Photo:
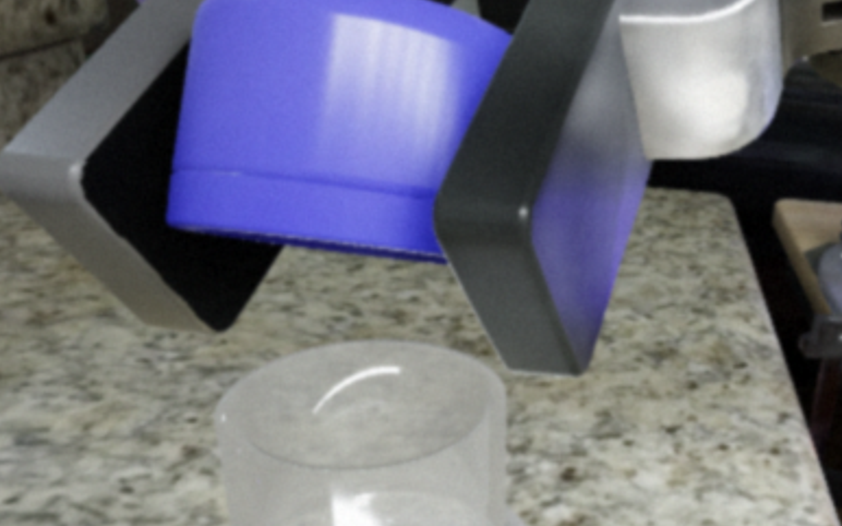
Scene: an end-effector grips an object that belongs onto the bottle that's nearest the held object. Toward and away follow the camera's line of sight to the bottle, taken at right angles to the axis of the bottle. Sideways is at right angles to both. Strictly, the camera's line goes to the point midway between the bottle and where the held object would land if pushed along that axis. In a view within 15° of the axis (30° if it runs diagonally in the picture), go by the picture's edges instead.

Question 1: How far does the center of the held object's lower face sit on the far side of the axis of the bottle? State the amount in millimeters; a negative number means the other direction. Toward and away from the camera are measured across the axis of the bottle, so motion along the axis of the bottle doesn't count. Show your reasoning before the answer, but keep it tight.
Bottom at x=366, y=251, bottle at x=369, y=400
Gap along the axis ≈ 14.5 mm
Pushed straight on, it lands at x=374, y=391
Its miss has a component of 8.7 px to the far side
Scale that way ≈ 5.31 px/mm
Offset = 8.7 / 5.31 = 1.6 mm
Answer: +1.6
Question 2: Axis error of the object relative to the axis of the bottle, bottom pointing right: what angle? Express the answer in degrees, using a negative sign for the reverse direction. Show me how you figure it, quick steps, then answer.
Bottom at x=366, y=251
10 mm back along its center line: x=377, y=139
If it were straight, that would be at x=359, y=141
The difference has a component of 19.1 px right
At about 12.56 px/mm, that's 19.1 / 12.56 = 1.5 mm
Its rear end leans asin(1.5 / 10) = 9° that way, so its bottom points left
Answer: -9
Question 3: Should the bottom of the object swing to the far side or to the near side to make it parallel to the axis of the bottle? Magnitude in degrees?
far side, 24°
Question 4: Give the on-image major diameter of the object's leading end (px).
373 px
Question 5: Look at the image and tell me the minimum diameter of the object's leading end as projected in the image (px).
10 px
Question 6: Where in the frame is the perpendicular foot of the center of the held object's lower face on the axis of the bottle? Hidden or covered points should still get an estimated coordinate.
x=359, y=258
